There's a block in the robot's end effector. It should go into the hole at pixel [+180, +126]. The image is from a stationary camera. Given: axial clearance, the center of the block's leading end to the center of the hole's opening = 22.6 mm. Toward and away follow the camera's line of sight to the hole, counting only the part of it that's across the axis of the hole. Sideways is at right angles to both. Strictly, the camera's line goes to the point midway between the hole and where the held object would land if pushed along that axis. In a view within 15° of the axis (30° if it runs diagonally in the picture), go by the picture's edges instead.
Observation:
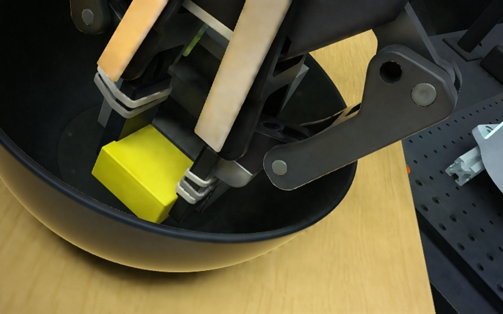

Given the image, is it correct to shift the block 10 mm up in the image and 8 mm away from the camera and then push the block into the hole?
Not yet. Swing the block's rear end 5.0 degrees away from the camera, pivoting on its leading end. Then make that move, and slide it straight in.

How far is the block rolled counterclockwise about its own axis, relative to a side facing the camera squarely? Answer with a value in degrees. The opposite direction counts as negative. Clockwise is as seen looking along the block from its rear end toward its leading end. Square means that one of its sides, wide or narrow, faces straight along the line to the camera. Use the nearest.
21.7

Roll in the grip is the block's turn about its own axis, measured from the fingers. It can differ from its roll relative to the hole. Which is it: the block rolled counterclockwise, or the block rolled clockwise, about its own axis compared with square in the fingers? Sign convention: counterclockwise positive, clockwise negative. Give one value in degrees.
-2.2

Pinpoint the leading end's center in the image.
(171, 160)

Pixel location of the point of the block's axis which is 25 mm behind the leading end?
(130, 185)

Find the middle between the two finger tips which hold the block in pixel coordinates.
(152, 178)

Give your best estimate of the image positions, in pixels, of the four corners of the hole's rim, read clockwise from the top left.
(157, 84), (219, 137), (202, 166), (144, 115)

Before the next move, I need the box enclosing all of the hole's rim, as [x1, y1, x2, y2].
[144, 84, 219, 166]

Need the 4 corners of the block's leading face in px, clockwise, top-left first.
(149, 122), (208, 174), (192, 197), (137, 147)

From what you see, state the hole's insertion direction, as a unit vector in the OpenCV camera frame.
[0.51, -0.42, 0.75]

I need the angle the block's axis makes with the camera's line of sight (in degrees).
44.6 degrees

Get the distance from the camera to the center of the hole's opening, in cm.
21.8 cm

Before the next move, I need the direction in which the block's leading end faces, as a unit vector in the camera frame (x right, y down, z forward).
[0.47, -0.37, 0.80]

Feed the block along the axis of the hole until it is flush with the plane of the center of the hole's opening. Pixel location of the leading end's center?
(203, 138)
